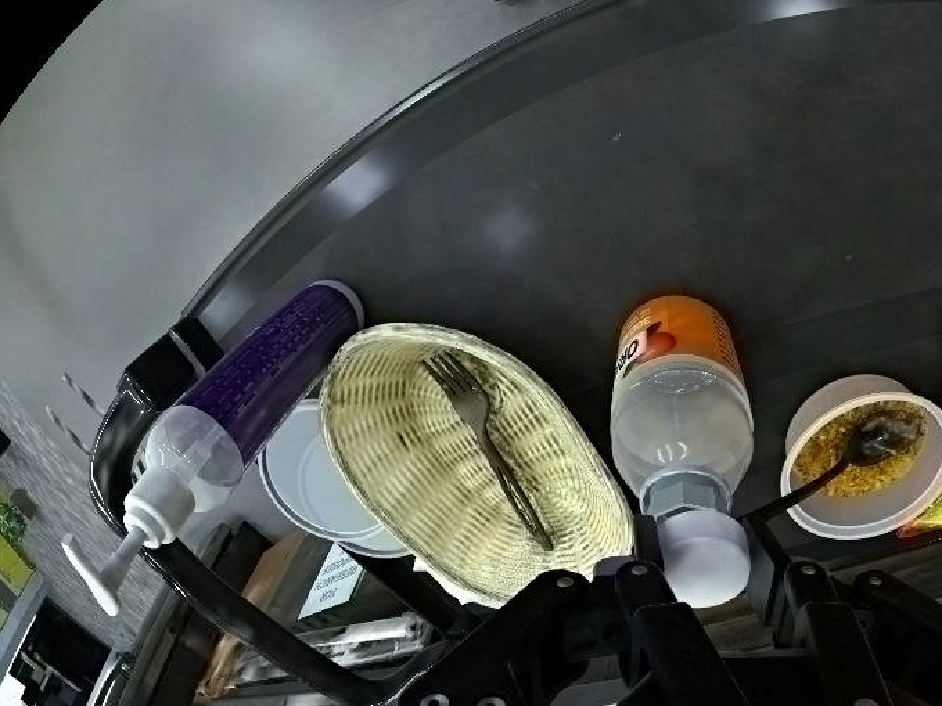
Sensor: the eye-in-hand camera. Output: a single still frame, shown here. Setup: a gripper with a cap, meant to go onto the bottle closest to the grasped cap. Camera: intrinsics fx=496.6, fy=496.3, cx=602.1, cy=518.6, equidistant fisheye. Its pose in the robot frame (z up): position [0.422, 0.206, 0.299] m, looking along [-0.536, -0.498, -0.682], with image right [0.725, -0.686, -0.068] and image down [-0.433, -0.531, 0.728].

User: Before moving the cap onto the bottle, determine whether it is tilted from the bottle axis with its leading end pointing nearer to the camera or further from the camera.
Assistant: further
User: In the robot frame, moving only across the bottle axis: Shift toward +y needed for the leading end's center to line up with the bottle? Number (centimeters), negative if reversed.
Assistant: 0.52
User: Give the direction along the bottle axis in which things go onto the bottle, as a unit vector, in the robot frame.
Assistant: [0.00, 0.00, -1.00]
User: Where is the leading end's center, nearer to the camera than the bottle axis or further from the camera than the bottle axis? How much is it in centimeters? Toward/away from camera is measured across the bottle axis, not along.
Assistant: further, 0.41 cm
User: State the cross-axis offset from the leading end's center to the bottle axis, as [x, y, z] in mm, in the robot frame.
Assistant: [-0.5, 5.2, 0.0]
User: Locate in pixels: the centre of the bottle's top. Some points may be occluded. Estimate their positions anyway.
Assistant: x=687, y=533
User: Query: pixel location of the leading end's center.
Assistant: x=698, y=547
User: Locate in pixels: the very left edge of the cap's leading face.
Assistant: x=648, y=551
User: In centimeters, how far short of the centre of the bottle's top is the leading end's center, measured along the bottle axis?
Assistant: 0.32 cm
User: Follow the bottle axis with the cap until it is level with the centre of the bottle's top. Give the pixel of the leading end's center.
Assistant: x=697, y=540
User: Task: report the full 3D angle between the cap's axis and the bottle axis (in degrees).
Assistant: 5.1°
